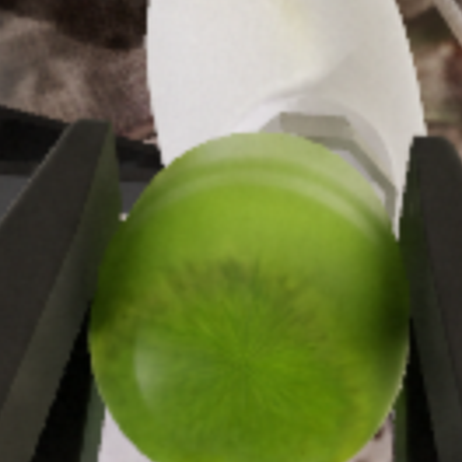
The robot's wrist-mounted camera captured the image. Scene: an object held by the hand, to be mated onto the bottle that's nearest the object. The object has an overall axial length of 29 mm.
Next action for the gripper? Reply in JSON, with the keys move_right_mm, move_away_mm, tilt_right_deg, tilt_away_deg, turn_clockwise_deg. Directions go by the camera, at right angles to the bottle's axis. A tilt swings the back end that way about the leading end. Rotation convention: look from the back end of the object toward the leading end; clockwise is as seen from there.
{"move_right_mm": 5.9, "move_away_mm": 4.9, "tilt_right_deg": 3, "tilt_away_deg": 5, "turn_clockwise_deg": 0}

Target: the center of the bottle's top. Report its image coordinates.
[311, 218]

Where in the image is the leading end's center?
[259, 267]

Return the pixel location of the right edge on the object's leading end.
[399, 253]

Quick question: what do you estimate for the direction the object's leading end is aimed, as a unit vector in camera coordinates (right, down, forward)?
[0.04, -0.18, 0.98]

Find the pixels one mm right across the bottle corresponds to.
8.5

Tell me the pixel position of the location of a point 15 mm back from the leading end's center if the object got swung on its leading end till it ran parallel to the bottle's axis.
[262, 325]

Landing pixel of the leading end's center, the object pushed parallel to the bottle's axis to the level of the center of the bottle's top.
[256, 184]

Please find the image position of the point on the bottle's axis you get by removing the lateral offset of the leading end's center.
[327, 309]
